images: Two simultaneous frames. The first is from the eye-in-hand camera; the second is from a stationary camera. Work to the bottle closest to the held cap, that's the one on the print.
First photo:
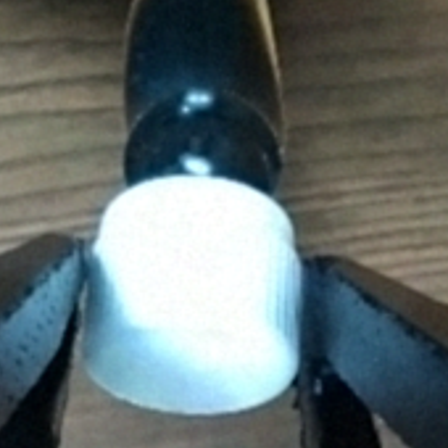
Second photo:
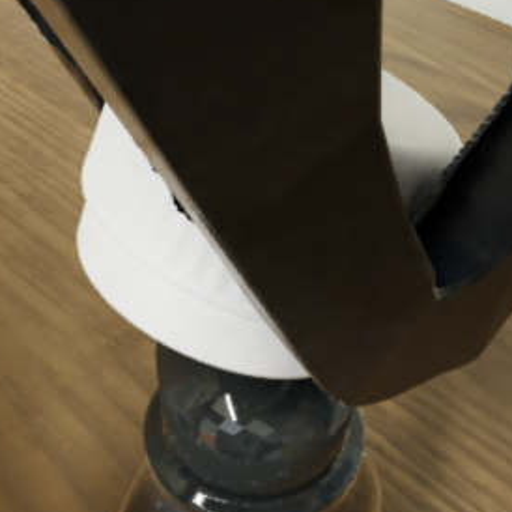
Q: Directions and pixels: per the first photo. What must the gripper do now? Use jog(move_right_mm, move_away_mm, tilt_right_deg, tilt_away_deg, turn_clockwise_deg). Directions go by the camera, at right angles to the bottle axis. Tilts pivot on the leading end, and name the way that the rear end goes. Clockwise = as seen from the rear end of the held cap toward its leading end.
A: jog(0.2, 4.9, 0, -23, 0)
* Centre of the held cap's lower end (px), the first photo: [197, 233]
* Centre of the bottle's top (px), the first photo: [199, 211]
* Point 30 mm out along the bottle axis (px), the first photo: [193, 331]
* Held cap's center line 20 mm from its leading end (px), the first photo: [189, 361]
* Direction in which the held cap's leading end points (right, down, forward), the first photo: [0.04, -0.68, 0.73]
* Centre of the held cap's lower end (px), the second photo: [225, 279]
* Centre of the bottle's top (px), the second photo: [260, 351]
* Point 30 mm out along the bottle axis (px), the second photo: [275, 118]
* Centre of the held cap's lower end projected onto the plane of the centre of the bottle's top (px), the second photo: [224, 369]
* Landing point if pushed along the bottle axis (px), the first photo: [199, 185]
